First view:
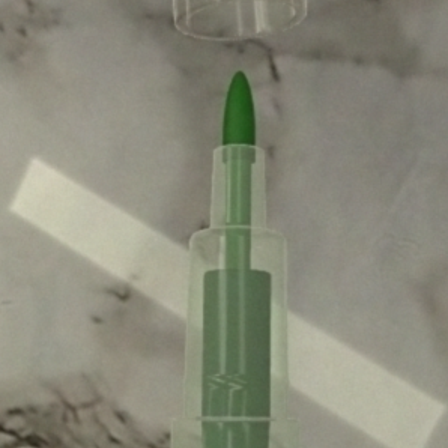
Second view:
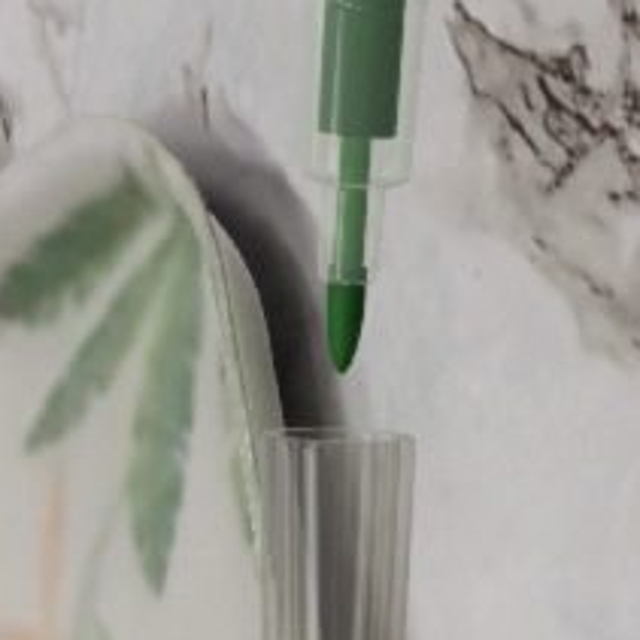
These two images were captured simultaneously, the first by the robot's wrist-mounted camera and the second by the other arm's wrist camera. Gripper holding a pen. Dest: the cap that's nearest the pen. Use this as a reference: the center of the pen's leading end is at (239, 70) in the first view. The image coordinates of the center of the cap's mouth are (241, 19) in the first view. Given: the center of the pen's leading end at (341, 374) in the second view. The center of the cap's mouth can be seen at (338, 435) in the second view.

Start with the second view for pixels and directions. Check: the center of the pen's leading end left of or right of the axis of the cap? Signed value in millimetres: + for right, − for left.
0.0
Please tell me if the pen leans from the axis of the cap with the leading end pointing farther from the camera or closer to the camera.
farther
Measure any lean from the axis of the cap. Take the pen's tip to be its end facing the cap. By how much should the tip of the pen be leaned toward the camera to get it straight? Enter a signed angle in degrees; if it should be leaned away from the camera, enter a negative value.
5.8°
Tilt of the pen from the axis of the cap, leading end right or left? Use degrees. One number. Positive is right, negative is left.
-2.2
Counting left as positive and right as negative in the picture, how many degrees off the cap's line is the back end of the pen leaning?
-2.2°
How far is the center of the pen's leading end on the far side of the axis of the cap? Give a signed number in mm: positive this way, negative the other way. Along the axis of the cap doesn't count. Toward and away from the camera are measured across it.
-0.5
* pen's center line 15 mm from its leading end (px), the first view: (237, 260)
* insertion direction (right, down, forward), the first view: [-0.10, -0.98, 0.16]
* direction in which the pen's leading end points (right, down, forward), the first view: [0.01, -0.99, 0.15]
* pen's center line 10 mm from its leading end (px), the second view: (350, 225)
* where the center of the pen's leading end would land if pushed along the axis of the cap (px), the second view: (339, 436)
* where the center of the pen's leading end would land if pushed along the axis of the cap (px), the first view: (234, 19)
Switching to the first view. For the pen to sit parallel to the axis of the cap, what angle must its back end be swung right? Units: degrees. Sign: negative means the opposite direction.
+6.2
